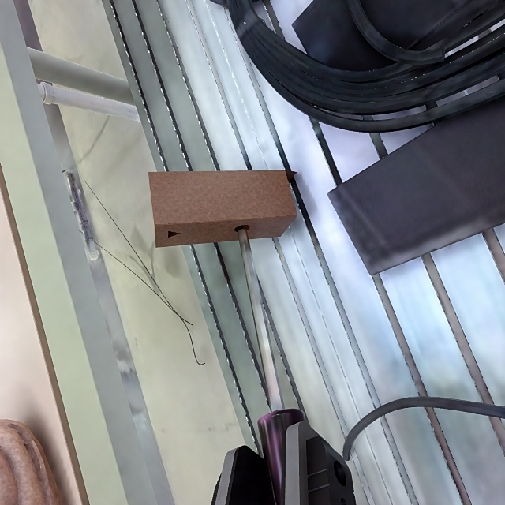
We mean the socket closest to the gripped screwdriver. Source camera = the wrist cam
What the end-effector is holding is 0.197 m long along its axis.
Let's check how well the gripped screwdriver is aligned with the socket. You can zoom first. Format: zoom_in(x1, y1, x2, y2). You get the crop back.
zoom_in(180, 190, 280, 290)
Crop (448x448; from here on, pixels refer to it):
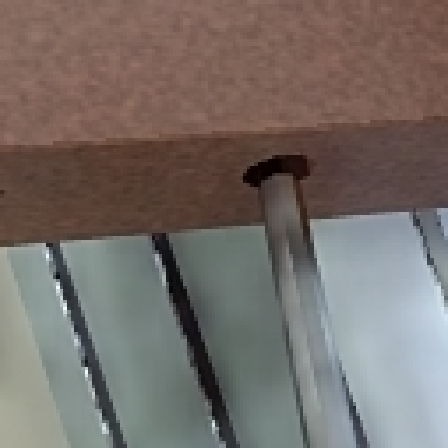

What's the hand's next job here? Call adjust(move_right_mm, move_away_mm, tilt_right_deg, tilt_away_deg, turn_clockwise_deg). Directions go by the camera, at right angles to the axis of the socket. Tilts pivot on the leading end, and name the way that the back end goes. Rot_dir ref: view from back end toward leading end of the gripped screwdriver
adjust(0.5, 2.5, 1, 19, 0)

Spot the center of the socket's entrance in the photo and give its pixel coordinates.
(279, 172)

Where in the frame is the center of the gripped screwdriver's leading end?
(279, 188)

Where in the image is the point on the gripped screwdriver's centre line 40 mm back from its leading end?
(329, 436)

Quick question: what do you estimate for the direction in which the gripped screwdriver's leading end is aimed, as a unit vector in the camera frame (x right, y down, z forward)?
[-0.17, -0.77, 0.62]

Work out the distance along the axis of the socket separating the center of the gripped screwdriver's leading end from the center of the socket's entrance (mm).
3.5 mm

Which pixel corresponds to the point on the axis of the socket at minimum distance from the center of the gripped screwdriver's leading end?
(284, 195)

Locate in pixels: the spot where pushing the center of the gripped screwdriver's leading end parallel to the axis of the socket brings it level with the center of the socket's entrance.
(274, 165)
